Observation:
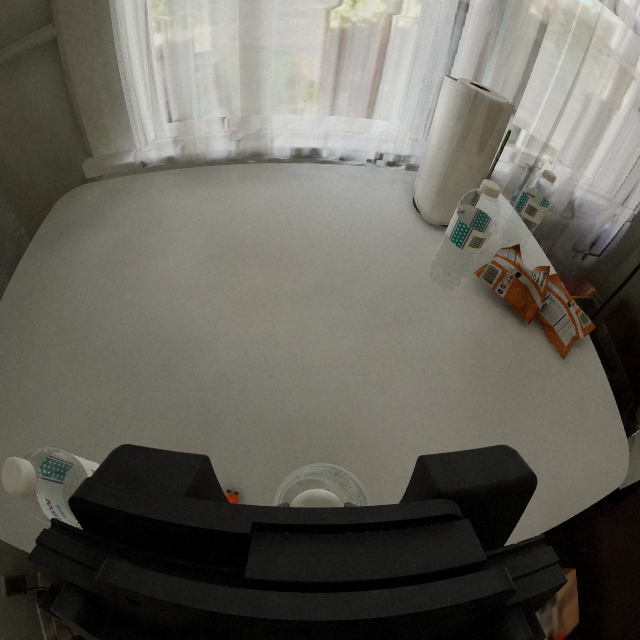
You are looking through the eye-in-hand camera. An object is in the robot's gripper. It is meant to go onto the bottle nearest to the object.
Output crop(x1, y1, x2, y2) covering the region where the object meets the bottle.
crop(260, 430, 400, 570)
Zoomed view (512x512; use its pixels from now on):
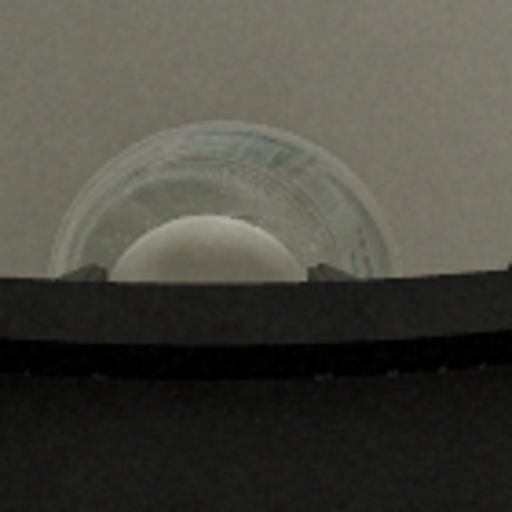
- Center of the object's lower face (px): [207, 311]
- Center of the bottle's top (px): [255, 291]
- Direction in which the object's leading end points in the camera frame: [-0.01, 0.47, 0.88]
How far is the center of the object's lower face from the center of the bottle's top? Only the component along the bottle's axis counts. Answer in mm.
Unclear from nearly end-on: about 0 to 17 mm. A side view would settle it.
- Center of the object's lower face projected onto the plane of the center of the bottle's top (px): [205, 310]
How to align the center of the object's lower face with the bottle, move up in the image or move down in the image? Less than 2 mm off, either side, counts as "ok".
Up
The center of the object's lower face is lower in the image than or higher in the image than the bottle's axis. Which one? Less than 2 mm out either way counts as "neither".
Lower
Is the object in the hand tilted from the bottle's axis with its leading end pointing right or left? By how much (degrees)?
Can't tell exactly from this view: somewhere between 1.0° left and 36.0° right. A closer look or another angle would help.
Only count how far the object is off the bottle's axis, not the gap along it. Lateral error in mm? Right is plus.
-7 mm
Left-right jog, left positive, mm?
-7 mm
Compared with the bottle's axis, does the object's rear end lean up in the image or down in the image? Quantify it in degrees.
Unclear from this view: probably between 19.0° up and 19.0° down. A closer look or another angle would help.
